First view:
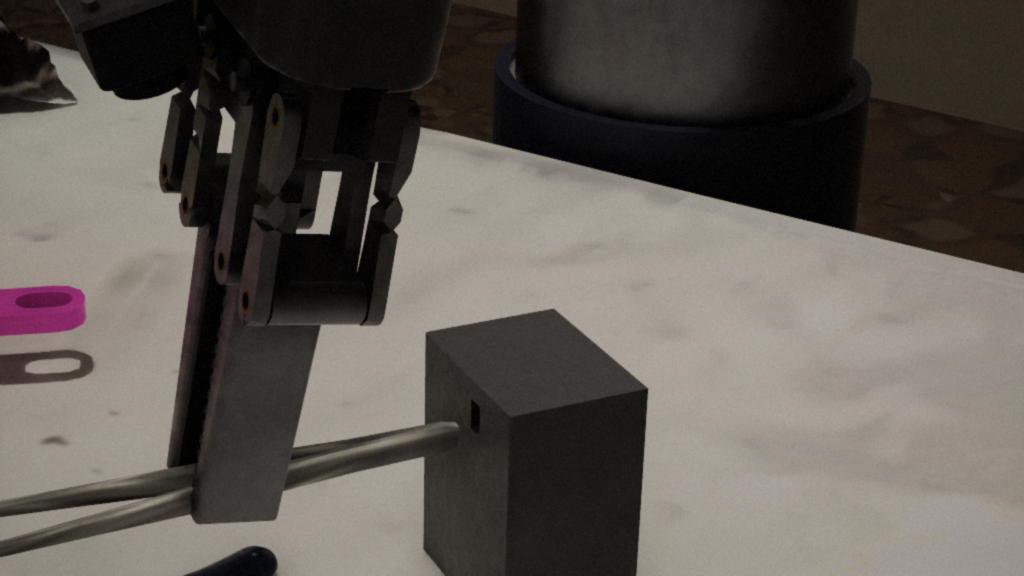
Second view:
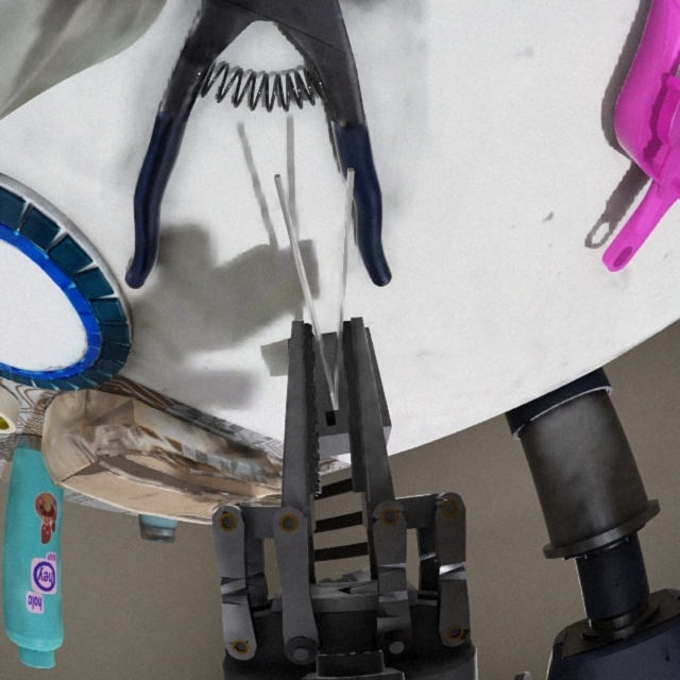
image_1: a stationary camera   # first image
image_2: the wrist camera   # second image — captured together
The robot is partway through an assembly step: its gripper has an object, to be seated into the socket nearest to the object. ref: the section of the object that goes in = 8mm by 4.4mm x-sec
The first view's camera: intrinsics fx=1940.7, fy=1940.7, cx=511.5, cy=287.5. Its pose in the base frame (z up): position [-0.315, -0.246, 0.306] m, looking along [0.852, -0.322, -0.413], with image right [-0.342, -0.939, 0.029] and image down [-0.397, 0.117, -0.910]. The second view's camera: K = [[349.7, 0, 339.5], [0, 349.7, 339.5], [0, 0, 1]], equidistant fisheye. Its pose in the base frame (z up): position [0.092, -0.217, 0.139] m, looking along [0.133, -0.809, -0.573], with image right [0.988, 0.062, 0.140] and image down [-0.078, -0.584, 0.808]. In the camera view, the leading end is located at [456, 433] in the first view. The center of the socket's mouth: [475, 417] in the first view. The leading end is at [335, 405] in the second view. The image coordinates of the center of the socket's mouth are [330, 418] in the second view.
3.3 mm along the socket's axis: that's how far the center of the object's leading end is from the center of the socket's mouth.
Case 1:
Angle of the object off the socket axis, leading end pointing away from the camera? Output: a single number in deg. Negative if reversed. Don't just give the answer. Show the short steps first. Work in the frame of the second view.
If it were straight, the object would be seen about 25° from end-on
It's seen about 25° from end-on
Its tail end leans 25 - 25 = 0°
So: 0
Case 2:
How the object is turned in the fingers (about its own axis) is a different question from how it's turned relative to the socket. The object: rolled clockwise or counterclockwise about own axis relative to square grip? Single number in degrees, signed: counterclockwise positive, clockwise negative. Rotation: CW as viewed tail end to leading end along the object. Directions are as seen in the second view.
1
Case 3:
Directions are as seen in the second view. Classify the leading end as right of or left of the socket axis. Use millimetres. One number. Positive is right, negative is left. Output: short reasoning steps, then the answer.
Leading end at [335, 405], socket at [330, 418]
Gap along the axis ≈ 3.3 mm
Pushed straight in, it lands at [336, 407]
Its miss has a component of 7.3 px right
Scale that way ≈ 1.78 px/mm
Offset = 7.3 / 1.78 = 4.1 mm
So: 4.1
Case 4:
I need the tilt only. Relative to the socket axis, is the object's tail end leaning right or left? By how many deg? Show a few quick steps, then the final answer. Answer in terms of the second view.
Leading end at [335, 405]
50 mm back along its center line: [330, 356]
If it were straight, that would be at [329, 357]
The difference has a component of 1.6 px right
At about 2.3 px/mm, that's 1.6 / 2.3 = 0.7 mm
Its tail end leans asin(0.7 / 50) = 1° that way, so its leading end points left
So: 1° right
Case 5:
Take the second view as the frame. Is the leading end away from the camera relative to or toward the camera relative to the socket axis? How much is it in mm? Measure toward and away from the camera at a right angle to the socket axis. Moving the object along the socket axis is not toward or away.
6.1 mm away
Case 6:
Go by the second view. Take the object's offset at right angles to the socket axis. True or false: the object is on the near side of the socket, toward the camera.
False
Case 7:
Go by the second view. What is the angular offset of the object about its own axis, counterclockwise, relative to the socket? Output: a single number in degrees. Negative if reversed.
-4
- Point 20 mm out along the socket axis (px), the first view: [405, 432]
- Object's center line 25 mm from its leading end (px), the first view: [368, 452]
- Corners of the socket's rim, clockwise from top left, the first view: [471, 398], [479, 407], [479, 437], [470, 428]
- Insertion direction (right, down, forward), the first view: [0.90, -0.16, 0.41]
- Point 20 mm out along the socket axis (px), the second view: [327, 403]
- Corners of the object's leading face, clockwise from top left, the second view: [332, 399], [337, 399], [338, 410], [333, 410]
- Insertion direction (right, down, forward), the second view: [0.04, 0.57, 0.82]
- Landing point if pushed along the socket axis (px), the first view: [468, 431]
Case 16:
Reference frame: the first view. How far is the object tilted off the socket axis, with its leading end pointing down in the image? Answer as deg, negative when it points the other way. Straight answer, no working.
0
